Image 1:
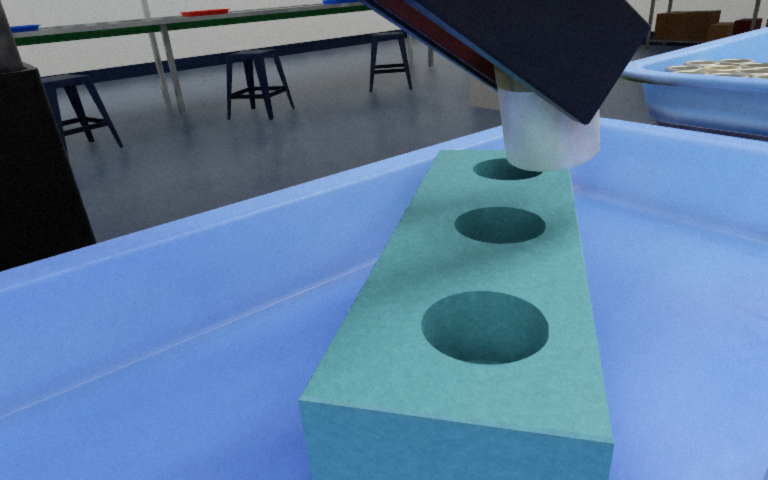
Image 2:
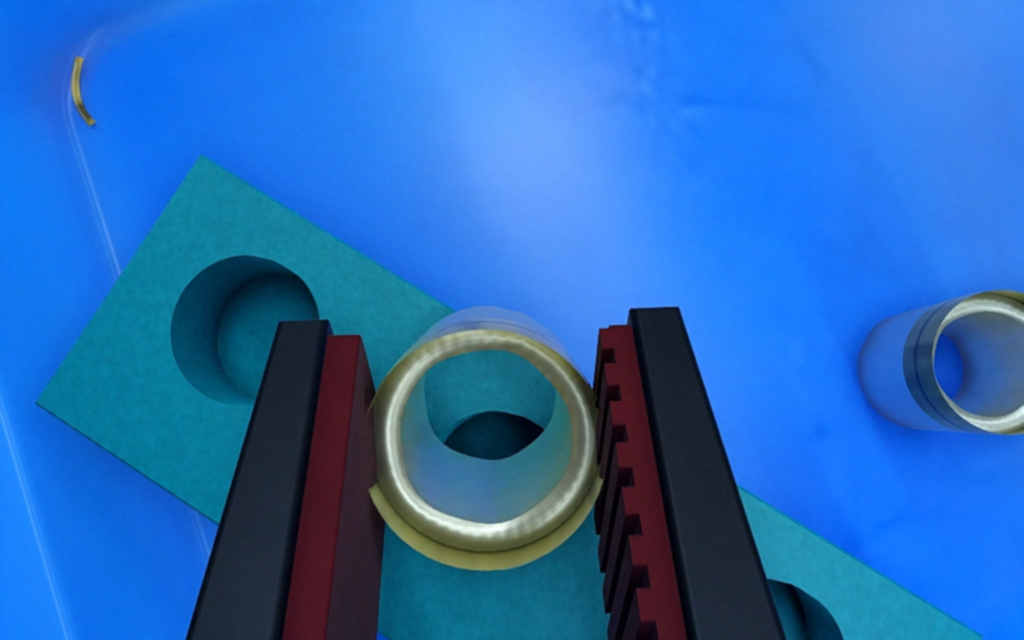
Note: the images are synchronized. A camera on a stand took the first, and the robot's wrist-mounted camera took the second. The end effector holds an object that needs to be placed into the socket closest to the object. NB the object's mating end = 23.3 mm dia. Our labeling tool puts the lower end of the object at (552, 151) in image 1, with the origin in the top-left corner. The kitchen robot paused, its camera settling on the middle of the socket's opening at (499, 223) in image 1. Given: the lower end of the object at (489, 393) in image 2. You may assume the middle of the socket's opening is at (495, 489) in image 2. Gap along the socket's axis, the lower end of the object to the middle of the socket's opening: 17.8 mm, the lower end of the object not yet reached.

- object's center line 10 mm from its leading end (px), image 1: (549, 114)
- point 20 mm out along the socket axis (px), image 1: (501, 150)
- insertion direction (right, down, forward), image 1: [0.07, 0.90, 0.43]
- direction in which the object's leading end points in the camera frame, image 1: [0.23, 0.83, 0.51]
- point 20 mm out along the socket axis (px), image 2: (486, 507)
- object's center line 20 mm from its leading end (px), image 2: (486, 427)
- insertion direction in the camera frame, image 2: [0.04, 0.11, 0.99]
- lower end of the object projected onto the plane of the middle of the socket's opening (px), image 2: (497, 394)
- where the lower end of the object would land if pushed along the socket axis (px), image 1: (547, 214)
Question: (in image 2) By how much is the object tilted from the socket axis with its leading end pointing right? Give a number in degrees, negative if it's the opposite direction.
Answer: -3
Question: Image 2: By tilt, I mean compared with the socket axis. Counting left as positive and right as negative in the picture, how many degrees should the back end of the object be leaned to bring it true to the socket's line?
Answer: 3°
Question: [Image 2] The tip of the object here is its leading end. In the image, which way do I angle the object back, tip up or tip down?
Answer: Tip down
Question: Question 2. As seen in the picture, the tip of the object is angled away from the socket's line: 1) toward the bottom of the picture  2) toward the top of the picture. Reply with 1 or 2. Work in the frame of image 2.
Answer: 2
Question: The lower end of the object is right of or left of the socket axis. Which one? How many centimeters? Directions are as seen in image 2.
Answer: 0.0 cm
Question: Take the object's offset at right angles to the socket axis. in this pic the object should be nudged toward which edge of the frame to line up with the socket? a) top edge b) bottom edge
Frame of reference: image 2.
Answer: b
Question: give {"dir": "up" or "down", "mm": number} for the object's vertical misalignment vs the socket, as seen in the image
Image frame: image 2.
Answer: {"dir": "up", "mm": 14}
